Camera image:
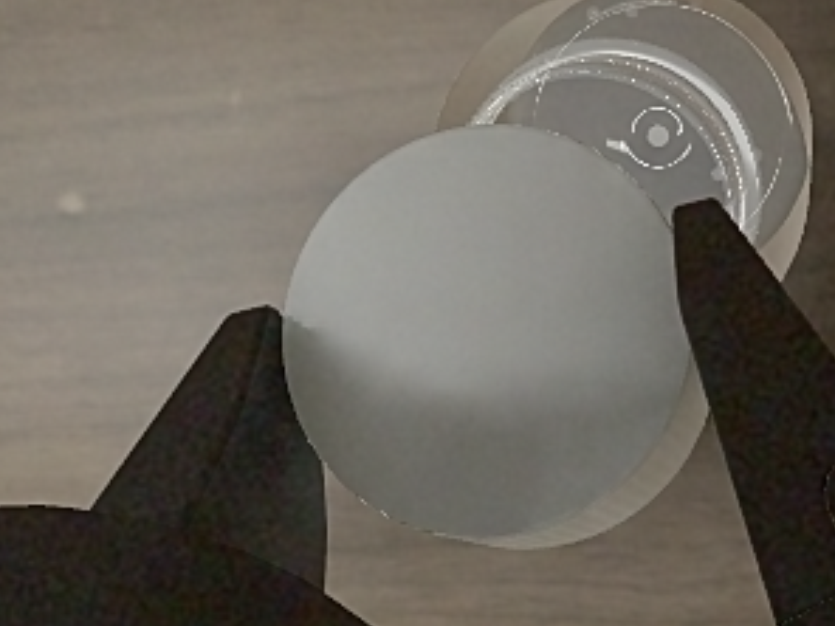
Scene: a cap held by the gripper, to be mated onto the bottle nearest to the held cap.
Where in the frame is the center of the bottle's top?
(588, 217)
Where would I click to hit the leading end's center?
(528, 357)
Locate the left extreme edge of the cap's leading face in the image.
(344, 354)
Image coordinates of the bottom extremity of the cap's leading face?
(514, 548)
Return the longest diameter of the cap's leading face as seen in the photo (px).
382 px
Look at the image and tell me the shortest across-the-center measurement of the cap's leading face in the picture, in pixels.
366 px
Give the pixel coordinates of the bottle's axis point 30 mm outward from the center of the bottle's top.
(539, 274)
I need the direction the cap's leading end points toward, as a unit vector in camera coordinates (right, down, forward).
[0.13, 0.16, 0.98]
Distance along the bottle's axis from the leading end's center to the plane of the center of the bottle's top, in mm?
Hard to tell when looking along the axis: probably 3 to 20 mm. A side view would settle it.
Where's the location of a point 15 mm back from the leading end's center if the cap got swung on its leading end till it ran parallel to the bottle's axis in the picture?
(498, 398)
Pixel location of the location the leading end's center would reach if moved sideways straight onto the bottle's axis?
(569, 239)
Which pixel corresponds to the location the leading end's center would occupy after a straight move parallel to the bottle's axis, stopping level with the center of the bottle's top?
(550, 326)
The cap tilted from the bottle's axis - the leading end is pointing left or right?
right
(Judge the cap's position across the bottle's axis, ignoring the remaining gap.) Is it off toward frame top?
No
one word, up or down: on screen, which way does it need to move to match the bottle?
up
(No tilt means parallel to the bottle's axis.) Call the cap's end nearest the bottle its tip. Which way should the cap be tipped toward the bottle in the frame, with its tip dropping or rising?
rising
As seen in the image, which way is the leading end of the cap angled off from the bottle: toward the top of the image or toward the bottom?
bottom
